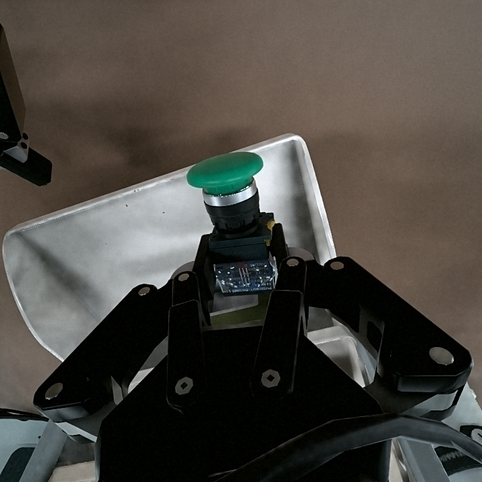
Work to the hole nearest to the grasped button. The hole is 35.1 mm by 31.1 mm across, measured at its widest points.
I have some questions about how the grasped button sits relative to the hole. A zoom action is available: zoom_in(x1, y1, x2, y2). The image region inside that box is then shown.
zoom_in(90, 60, 360, 330)
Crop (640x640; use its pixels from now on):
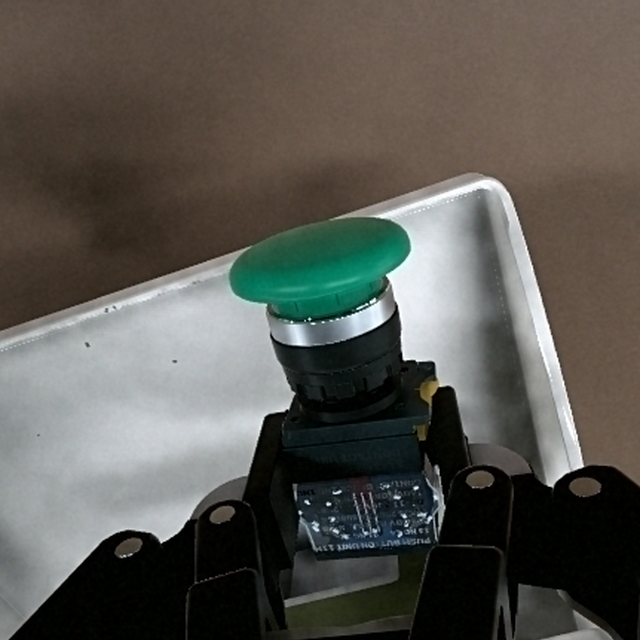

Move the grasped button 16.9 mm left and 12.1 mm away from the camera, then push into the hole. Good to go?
Not yet. Tilt the grasped button's rear end 8° left, pivoting on its leading end. Roll it 5° counterclockwise, as seen from its rear end. Then make that move, and guide it straight in.

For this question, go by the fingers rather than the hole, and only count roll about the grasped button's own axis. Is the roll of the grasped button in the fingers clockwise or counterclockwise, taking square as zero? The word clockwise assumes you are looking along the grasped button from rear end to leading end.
Clockwise
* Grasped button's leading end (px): (381, 520)
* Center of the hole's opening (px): (329, 549)
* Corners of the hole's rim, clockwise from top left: (280, 527), (384, 499), (387, 575), (270, 603)
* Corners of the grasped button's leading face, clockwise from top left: (332, 492), (439, 482), (439, 552), (317, 561)
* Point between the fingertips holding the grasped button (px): (364, 428)
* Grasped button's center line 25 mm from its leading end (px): (363, 445)
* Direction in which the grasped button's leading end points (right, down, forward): [0.20, 0.83, 0.51]
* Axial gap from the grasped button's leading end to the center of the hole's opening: 11.8 mm
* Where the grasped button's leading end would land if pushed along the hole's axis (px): (394, 548)
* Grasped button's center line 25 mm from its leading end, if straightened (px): (350, 451)
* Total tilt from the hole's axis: 8°
